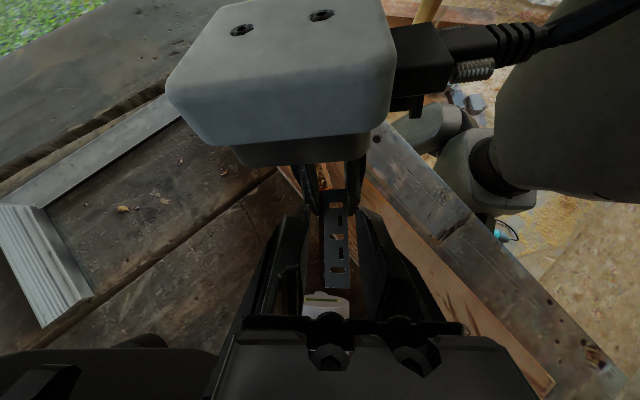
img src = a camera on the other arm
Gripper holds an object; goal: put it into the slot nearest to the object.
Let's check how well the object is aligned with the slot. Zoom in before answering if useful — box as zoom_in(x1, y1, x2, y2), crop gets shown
zoom_in(260, 140, 430, 310)
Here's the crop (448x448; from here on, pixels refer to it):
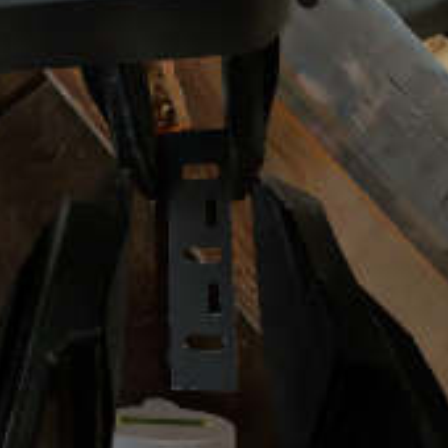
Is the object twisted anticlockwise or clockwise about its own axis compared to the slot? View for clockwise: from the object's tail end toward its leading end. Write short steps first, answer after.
Across its leading end, its midline runs from (159,386) to (237,390)
Matched to the slot, that would run from (158,389) to (237,387)
So it's rolled about 16° clockwise
=> Clockwise
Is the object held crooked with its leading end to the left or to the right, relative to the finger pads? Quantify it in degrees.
Right, 1°
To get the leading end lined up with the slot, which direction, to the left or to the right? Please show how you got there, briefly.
Leading end at (198,388), slot at (163,421)
Gap along the axis ≈ 13.5 mm
Pushed straight in, it lands at (196,439)
Its miss has a component of 33.7 px to the right
Scale that way ≈ 3.32 px/mm
Offset = 33.7 / 3.32 = 10.2 mm
=> Left
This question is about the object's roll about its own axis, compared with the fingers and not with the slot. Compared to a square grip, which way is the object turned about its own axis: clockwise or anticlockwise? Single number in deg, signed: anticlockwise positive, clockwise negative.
-5
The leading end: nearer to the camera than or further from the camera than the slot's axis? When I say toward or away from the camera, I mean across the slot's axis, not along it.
Nearer
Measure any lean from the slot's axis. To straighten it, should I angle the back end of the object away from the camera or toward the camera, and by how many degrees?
Away from the camera, 4 degrees
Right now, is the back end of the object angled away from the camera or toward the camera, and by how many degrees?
Toward the camera, 4 degrees
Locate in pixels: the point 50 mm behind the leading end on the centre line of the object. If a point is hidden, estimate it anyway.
(193,215)
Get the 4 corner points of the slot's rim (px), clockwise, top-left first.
(120,416), (204,420), (207,426), (120,423)
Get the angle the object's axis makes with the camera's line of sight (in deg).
76°
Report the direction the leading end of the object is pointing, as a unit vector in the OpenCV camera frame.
[0.01, 0.99, -0.16]
